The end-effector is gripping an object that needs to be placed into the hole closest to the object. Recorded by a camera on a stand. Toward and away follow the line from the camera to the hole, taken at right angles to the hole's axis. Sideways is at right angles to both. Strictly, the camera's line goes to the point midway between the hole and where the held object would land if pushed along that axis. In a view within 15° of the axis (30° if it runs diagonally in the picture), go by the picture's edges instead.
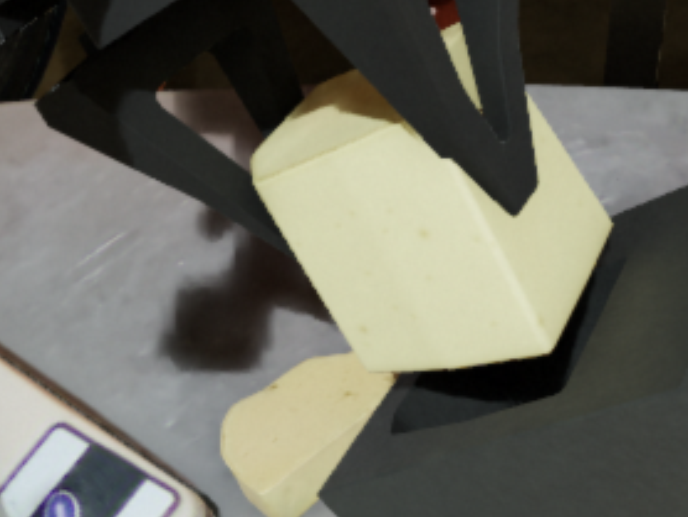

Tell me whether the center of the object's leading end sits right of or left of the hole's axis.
Right
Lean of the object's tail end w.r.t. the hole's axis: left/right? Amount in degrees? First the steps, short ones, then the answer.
Leading end at (481, 307)
50 mm back along its center line: (375, 132)
If it were straight, that would be at (353, 142)
The difference has a component of 23.3 px right
At about 4.49 px/mm, that's 23.3 / 4.49 = 5.2 mm
Its tail end leans asin(5.2 / 50) = 6° that way, so its leading end points left
=> Right, 6°
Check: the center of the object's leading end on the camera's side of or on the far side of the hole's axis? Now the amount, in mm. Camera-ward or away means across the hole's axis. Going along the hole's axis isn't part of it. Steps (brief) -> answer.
Leading end at (481, 307), hole at (499, 354)
Gap along the axis ≈ 9.5 mm
Pushed straight in, it lands at (504, 336)
Its miss has a component of 10.4 px away from the camera
Scale that way ≈ 1.41 px/mm
Offset = 10.4 / 1.41 = 7.4 mm
=> Far side, 7.4 mm
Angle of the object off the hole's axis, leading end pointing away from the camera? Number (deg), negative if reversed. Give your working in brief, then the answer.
If it were straight, the object would be seen about 73° from end-on
It's seen about 66° from end-on
Its tail end leans 73 - 66 = 7° towards the camera, so its leading end points away from the camera
=> +7
